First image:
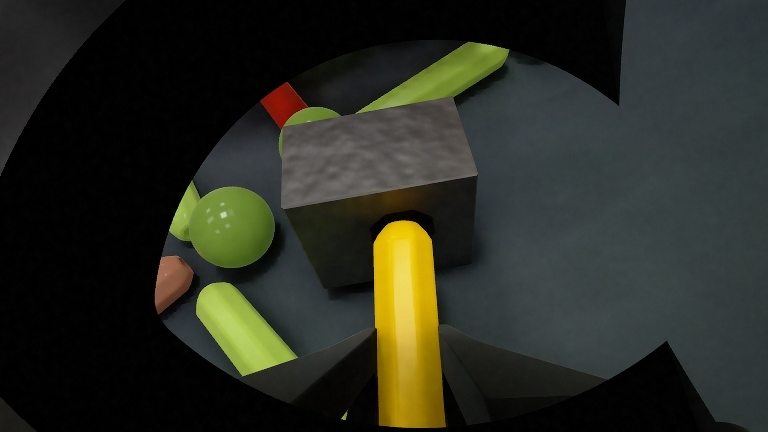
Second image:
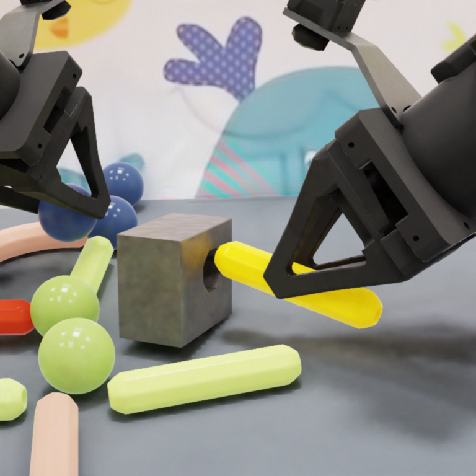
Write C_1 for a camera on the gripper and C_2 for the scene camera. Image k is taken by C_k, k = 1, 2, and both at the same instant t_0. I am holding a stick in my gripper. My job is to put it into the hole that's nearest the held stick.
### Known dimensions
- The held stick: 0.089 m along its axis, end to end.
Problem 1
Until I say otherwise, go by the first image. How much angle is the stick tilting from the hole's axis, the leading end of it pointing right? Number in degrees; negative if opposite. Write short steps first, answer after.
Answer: Leading end at (402, 227)
50 mm back along its center line: (410, 398)
If it were straight, that would be at (431, 390)
The difference has a component of 22.2 px left
At about 3.87 px/mm, that's 22.2 / 3.87 = 5.7 mm
Its tail end leans asin(5.7 / 50) = 7° that way, so its leading end points right
=> 7
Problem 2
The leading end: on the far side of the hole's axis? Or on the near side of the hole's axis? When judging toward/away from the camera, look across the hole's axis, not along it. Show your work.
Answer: The first image: leading end at (402, 227), hole at (402, 231)
The second image: leading end at (220, 254), hole at (212, 270)
Let g be the gap along the axis, d the offset away from the first image's camera, and s the offset to the right in the first image
s ≈ 0.1 mm
In the first image it looks -1.3 mm out along the axis: 0.83 g + 0.56 d = -1.3
In the second image it looks -8.2 mm across the axis (down is positive): 0.95 d - 0.3 s = -8.2
Solving: g = 4.2 mm, d = -8.6 mm
=> near side
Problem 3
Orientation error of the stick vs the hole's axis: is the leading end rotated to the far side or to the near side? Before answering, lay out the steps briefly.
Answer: If it were straight, the stick would be seen about 55° from end-on
It's seen about 67° from end-on
Its tail end leans 67 - 55 = 12° to the far side, so its leading end points to the near side
=> near side
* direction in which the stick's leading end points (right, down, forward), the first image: [-0.03, -0.91, 0.42]
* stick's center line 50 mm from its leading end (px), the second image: (305, 287)
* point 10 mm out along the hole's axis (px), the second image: (230, 272)
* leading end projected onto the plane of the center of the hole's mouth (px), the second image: (212, 253)
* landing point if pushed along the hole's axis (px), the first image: (400, 216)
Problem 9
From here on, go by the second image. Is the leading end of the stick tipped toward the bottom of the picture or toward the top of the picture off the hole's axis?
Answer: up
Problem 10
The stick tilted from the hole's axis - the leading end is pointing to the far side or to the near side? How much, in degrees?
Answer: far side, 3°
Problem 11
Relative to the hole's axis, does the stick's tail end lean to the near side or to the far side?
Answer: near side
